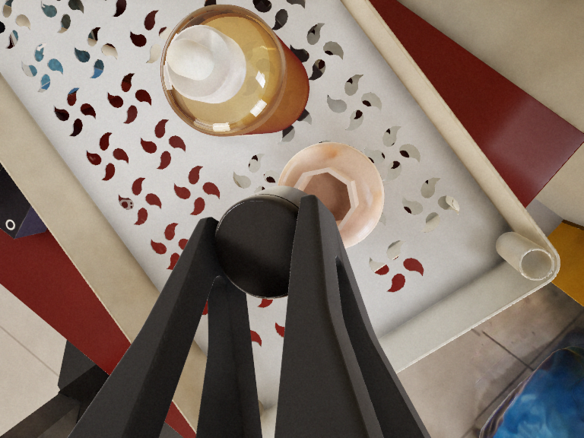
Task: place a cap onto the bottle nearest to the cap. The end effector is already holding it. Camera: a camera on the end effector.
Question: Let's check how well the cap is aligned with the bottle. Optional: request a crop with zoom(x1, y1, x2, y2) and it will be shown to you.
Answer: zoom(170, 130, 370, 330)
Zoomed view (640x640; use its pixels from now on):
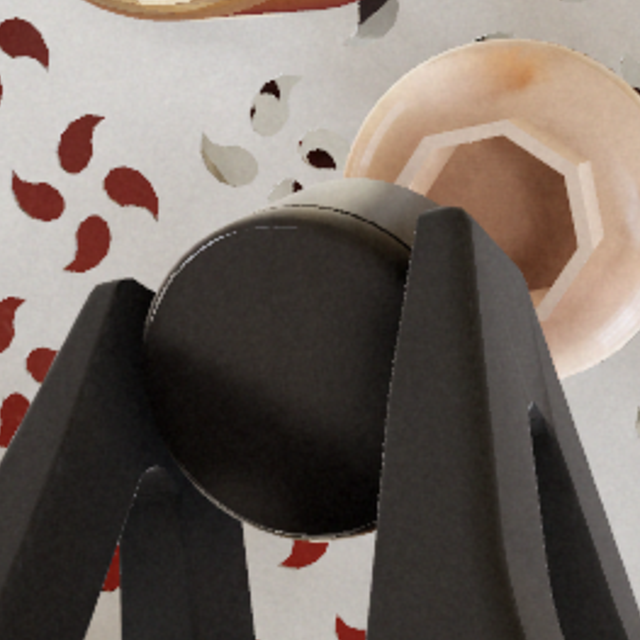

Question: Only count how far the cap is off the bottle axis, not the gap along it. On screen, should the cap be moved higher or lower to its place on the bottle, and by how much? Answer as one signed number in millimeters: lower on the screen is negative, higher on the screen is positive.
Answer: +7 mm

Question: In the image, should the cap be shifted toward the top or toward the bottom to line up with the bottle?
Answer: Toward the top

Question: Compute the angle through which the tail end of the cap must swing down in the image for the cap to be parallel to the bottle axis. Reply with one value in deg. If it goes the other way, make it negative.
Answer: -7

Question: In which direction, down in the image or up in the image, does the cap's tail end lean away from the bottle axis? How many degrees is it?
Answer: down, 7 degrees

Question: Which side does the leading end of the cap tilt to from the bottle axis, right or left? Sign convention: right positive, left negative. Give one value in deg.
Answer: 7

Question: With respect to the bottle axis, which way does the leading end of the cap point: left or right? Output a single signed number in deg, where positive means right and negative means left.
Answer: 7
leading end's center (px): (365, 324)
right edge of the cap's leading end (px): (510, 335)
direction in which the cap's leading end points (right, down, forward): [0.32, -0.24, 0.92]
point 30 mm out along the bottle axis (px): (433, 266)
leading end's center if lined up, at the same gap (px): (455, 250)
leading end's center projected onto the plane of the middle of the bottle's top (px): (405, 294)
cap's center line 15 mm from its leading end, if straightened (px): (324, 355)
